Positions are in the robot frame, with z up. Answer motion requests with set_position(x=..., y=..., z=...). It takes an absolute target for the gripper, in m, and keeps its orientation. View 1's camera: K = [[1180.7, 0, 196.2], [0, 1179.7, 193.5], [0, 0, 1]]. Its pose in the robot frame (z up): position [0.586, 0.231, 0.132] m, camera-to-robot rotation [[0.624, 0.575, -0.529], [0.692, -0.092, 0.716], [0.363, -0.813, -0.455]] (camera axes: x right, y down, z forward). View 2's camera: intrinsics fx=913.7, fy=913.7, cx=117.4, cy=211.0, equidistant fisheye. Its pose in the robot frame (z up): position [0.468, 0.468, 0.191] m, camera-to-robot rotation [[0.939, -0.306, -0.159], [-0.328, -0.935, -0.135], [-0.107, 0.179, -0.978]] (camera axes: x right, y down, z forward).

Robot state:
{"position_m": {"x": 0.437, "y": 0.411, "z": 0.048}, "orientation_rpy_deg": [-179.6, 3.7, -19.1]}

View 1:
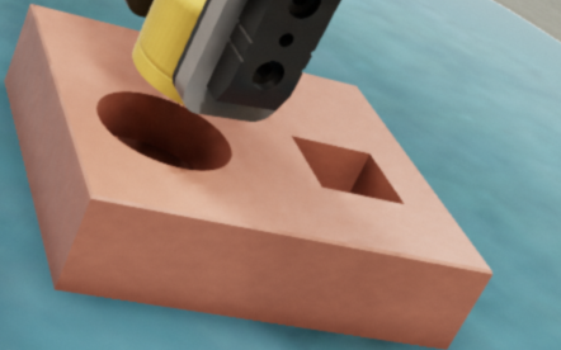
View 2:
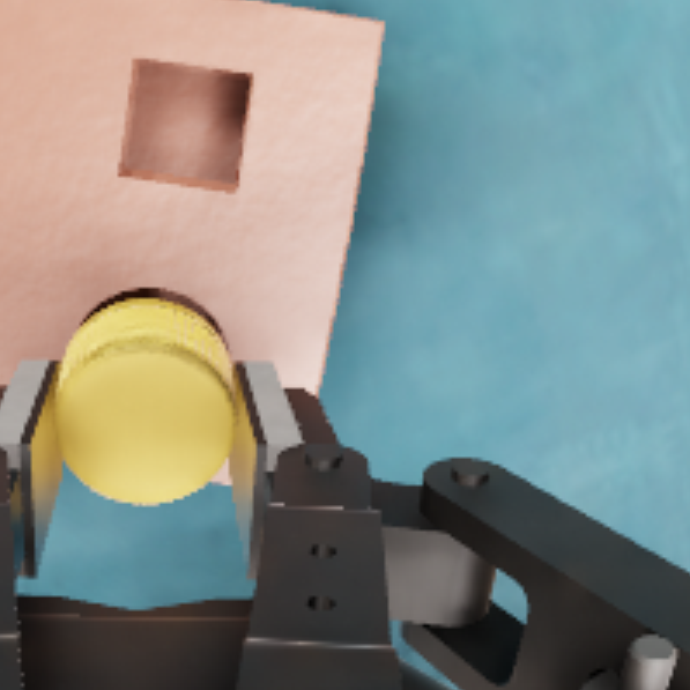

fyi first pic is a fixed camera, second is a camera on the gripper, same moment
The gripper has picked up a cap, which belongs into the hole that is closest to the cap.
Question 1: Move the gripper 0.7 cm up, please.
set_position(x=0.437, y=0.411, z=0.055)
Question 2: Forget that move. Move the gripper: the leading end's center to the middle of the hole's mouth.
set_position(x=0.436, y=0.409, z=0.034)
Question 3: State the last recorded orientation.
[-179.6, 3.7, -19.1]
